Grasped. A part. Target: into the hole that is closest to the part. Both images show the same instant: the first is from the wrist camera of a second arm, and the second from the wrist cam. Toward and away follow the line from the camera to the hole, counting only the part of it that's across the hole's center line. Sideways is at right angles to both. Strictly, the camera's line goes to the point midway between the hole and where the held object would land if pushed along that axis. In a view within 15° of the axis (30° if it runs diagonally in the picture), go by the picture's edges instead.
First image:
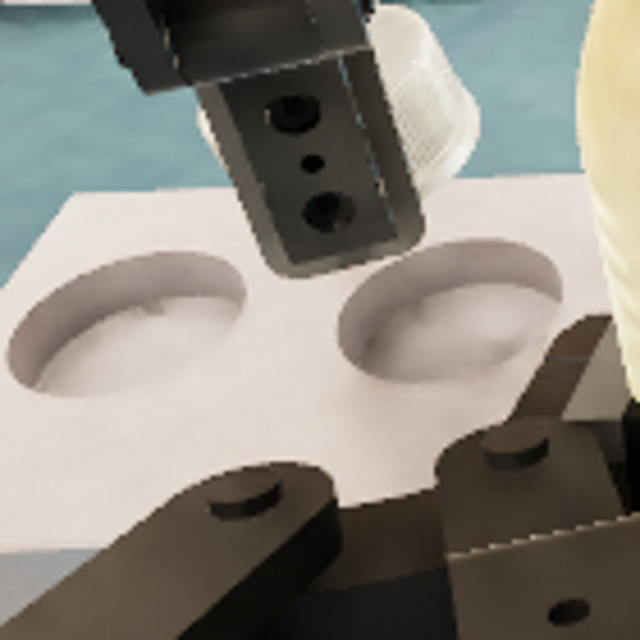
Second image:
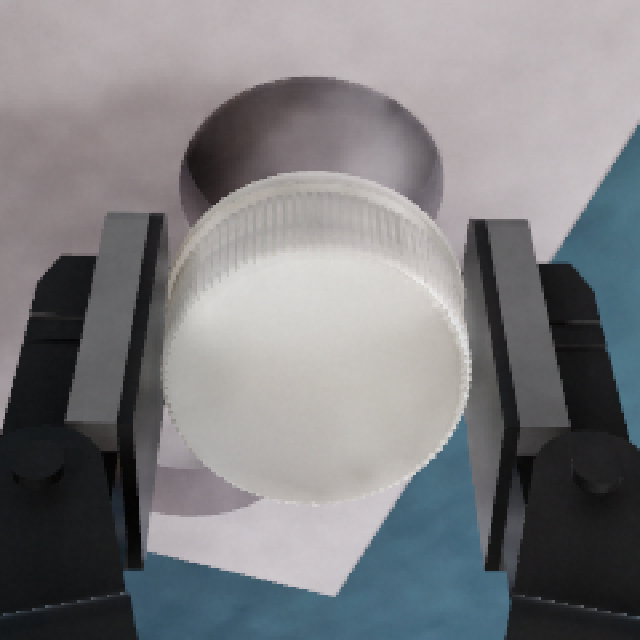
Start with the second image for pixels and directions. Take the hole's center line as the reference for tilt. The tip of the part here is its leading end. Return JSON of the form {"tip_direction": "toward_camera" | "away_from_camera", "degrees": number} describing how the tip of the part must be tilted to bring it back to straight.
{"tip_direction": "toward_camera", "degrees": 11}
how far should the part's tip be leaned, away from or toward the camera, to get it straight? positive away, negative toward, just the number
-11°
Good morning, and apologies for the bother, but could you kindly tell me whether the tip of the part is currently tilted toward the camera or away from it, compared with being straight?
Away
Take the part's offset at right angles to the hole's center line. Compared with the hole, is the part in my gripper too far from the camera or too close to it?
It's too close to the camera.
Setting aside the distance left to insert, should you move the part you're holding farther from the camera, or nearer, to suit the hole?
Farther
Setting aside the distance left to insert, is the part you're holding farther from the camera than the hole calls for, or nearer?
Nearer
